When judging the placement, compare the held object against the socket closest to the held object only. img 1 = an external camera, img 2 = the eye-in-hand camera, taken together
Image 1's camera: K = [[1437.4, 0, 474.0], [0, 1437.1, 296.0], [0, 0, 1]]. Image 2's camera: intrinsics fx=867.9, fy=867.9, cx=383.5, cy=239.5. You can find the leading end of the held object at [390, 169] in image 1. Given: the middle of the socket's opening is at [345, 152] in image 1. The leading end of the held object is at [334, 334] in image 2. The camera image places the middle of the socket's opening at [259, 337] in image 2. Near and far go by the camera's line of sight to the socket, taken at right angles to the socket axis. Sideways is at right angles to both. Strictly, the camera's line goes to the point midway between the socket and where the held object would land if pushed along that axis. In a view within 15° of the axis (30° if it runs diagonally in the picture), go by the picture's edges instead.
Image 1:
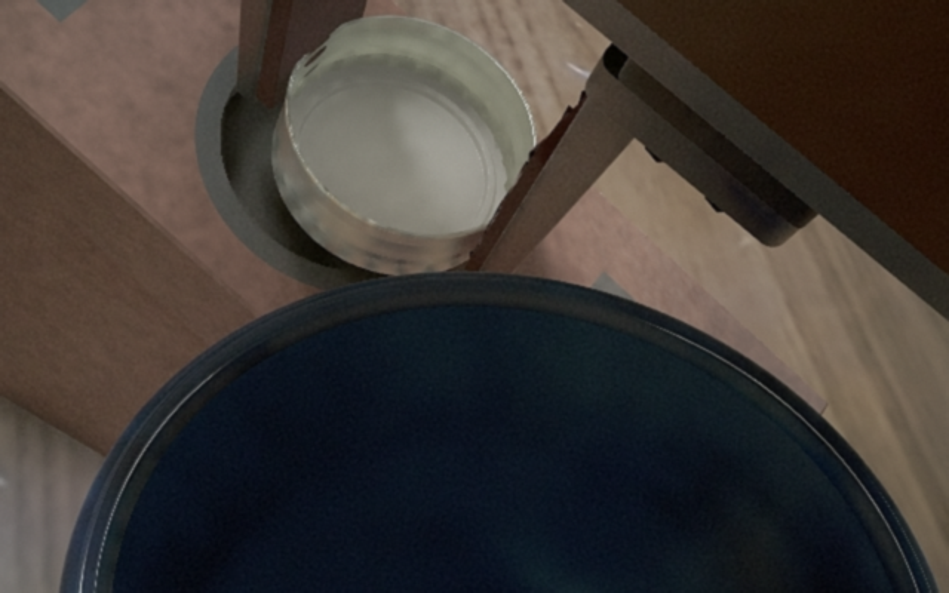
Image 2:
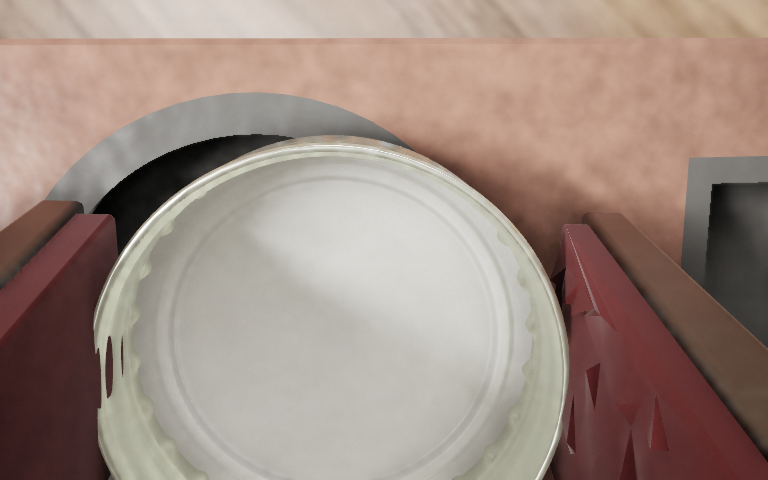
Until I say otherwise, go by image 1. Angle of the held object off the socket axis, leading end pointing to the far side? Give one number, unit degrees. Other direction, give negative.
-2
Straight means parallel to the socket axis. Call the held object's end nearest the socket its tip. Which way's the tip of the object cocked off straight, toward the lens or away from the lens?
Toward
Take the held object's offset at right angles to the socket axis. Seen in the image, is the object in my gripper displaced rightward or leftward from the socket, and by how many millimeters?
Rightward, 7.2 mm
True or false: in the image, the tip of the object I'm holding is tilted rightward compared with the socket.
True
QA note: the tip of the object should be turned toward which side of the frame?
Left
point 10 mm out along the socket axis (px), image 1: [365, 124]
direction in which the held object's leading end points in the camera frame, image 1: [-0.31, 0.44, 0.84]
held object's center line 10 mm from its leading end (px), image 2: [331, 370]
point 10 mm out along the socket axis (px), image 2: [260, 374]
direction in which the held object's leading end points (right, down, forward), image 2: [-0.03, -0.20, 0.98]
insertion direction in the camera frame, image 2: [-0.15, -0.22, 0.96]
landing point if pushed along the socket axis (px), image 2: [331, 322]
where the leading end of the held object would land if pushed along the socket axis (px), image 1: [383, 178]
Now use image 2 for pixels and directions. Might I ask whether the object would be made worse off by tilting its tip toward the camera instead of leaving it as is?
No
